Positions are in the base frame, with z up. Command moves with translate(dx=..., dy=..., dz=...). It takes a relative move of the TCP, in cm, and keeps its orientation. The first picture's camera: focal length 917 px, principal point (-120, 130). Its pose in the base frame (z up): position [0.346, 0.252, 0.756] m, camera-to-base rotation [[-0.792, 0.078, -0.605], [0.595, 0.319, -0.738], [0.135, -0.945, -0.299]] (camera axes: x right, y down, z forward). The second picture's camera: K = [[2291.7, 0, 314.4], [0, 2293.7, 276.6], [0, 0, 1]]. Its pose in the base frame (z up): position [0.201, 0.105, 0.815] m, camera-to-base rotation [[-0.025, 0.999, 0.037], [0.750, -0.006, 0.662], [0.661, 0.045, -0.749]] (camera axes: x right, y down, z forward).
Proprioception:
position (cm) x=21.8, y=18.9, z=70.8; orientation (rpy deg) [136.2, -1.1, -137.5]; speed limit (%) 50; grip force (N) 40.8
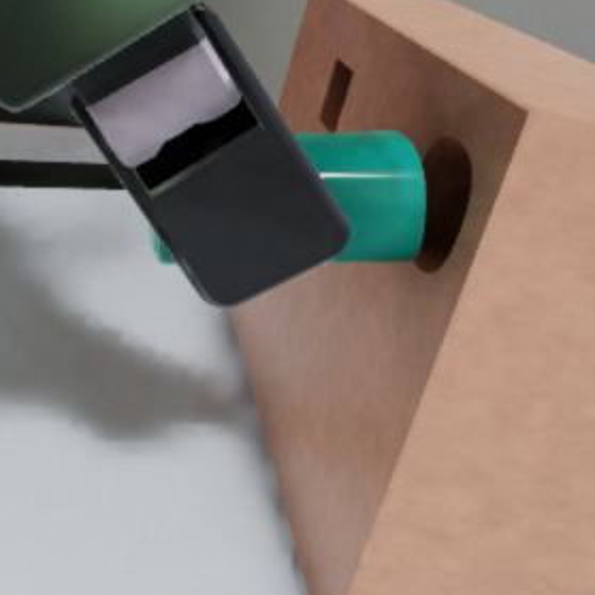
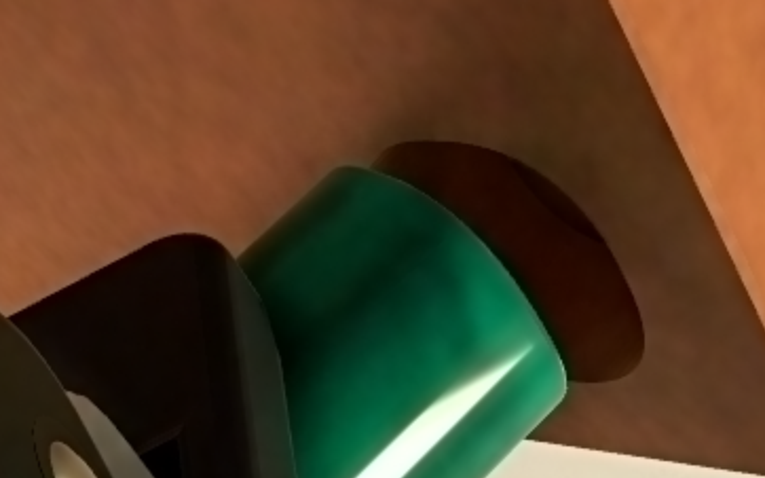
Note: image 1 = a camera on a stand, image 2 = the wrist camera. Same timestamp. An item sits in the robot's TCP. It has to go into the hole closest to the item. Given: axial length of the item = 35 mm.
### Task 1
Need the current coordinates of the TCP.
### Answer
x=21.8, y=18.9, z=70.8

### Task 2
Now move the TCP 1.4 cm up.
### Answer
translate(dx=0.0, dy=0.0, dz=1.4)

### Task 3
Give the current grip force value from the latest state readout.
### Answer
40.8 N

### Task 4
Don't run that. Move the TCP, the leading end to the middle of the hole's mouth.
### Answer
translate(dx=-0.1, dy=0.4, dz=0.0)
